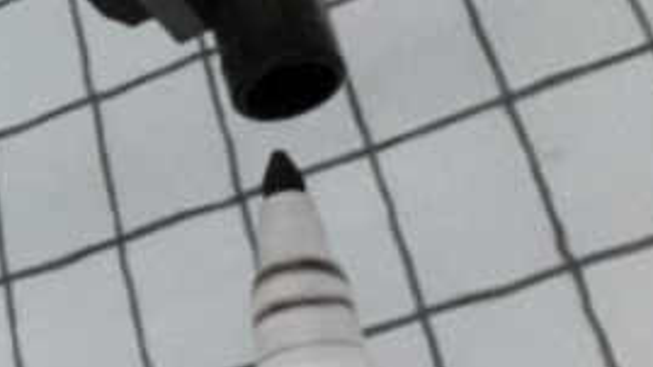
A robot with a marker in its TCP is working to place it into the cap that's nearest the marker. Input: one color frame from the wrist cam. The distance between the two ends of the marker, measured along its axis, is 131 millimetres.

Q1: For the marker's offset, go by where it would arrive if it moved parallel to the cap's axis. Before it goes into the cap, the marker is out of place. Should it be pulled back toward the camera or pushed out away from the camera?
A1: Pushed out
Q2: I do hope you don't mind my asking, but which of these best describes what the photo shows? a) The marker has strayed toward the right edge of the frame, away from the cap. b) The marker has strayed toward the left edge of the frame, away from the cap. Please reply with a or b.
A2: b
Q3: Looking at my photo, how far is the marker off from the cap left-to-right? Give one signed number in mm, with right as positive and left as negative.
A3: -4.0 mm
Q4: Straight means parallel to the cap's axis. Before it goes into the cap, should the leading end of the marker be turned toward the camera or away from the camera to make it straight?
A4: toward
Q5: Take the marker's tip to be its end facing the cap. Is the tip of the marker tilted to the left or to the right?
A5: The tip is tilted to the right.
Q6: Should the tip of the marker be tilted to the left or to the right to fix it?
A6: The tip should be tilted to the left.
